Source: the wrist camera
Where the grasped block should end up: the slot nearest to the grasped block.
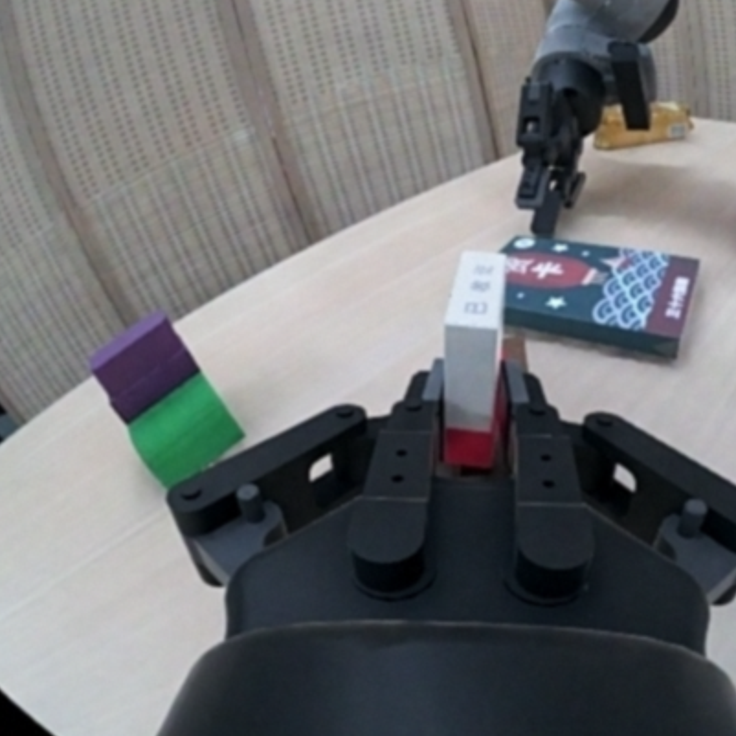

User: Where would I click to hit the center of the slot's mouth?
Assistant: (479, 434)

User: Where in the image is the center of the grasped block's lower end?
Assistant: (473, 422)

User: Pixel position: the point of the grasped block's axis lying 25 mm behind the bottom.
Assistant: (475, 380)

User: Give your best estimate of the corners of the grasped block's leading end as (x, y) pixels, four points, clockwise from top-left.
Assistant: (458, 381), (501, 386), (491, 468), (441, 462)

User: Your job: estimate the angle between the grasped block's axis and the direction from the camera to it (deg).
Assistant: 34

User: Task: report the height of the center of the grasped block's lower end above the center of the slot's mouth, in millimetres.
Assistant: 6.9

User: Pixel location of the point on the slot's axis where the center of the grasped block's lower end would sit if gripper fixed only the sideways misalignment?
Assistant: (476, 422)

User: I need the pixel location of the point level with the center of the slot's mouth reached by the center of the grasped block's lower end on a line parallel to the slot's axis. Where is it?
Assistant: (476, 433)

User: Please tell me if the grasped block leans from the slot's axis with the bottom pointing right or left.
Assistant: Left

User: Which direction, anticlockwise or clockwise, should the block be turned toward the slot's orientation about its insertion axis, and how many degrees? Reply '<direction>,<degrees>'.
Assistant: anticlockwise,7

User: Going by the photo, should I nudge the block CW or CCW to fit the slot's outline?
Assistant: Nudge it 7° CCW.

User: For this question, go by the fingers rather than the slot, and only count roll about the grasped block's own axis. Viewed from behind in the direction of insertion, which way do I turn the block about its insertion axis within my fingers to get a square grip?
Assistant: Anticlockwise

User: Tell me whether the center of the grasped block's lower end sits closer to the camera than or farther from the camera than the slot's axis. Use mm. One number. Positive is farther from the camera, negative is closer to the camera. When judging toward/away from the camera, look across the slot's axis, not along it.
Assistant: 0.6

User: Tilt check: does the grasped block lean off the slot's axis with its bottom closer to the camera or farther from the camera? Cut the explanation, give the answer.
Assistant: Farther

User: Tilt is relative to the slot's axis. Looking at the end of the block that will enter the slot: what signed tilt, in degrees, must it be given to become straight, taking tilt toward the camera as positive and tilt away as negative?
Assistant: 10°
